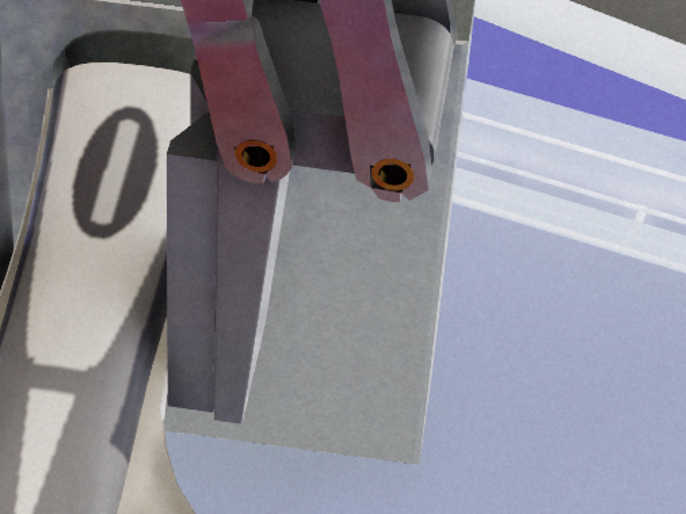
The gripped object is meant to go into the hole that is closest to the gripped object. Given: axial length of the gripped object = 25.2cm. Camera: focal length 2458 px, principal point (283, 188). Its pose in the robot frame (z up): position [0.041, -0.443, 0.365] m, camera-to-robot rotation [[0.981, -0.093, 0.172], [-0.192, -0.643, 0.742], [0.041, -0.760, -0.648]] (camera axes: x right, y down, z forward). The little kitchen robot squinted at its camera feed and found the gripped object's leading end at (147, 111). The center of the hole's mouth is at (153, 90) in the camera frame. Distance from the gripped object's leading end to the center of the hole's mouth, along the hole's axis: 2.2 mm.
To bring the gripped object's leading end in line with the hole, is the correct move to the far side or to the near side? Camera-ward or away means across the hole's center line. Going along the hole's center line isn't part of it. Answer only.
Near side
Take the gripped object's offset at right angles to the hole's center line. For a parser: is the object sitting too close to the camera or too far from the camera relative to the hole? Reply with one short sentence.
It is too far from the camera.
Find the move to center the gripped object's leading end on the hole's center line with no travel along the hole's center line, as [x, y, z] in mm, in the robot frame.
[0.7, -0.2, 3.1]
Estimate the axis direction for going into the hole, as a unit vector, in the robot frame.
[0.33, 0.94, 0.00]
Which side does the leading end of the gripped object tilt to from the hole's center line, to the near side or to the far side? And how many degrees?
Near side, 6.8°
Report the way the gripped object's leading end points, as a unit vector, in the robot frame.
[0.34, 0.93, 0.12]
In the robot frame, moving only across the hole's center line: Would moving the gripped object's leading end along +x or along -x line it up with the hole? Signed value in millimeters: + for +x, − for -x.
0.7
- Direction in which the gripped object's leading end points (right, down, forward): [0.16, -0.72, 0.67]
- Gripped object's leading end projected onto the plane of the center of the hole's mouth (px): (149, 103)
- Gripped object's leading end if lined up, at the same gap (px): (151, 97)
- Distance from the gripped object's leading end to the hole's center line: 3.2 mm
